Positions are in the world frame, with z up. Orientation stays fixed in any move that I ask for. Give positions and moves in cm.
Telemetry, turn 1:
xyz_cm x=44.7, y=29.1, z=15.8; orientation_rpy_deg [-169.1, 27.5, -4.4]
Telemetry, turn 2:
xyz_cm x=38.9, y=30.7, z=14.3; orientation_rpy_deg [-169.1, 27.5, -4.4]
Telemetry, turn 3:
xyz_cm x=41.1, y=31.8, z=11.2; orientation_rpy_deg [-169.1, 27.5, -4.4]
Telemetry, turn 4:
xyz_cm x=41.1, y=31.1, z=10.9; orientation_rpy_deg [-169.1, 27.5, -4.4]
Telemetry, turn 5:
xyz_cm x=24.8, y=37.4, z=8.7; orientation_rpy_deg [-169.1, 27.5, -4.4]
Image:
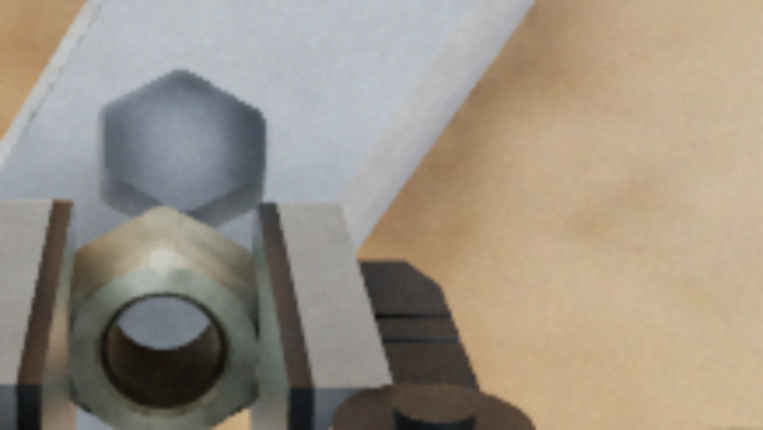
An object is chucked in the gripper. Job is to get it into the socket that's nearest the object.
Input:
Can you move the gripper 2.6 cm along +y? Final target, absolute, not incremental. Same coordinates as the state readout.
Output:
x=24.8, y=40.0, z=8.7
